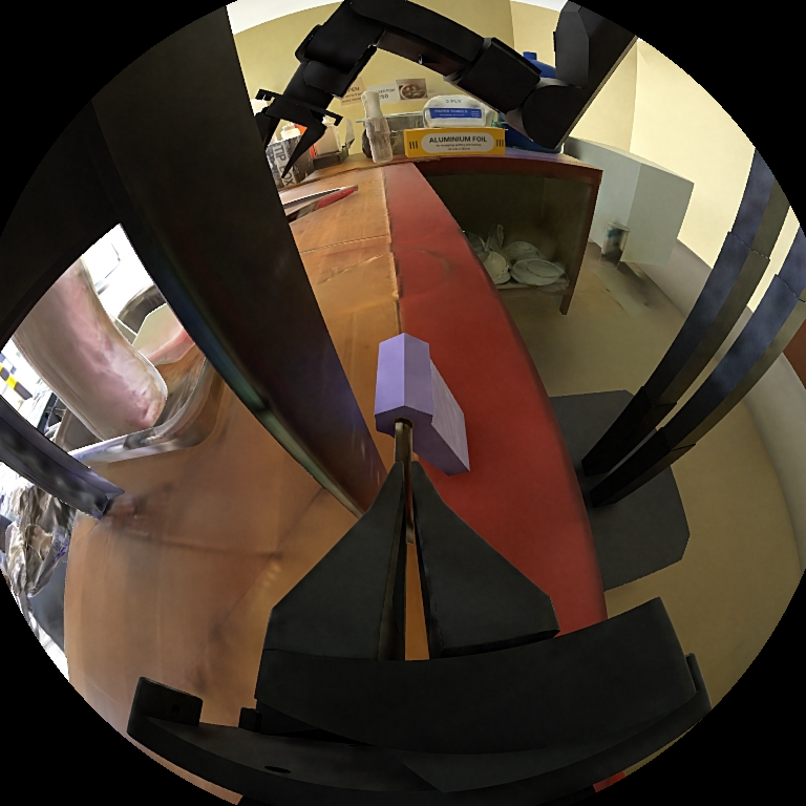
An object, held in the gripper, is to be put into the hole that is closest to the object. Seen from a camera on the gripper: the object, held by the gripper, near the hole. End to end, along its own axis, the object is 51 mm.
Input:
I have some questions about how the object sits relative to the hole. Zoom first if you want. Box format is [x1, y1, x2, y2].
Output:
[350, 390, 460, 500]
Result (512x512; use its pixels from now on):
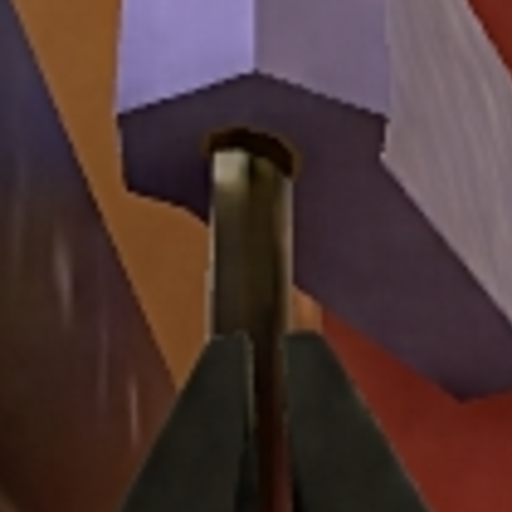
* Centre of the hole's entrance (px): (252, 156)
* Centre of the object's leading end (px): (251, 170)
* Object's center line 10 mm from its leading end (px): (250, 264)
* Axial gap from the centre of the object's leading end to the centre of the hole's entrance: 0.2 mm
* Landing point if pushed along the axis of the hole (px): (251, 167)
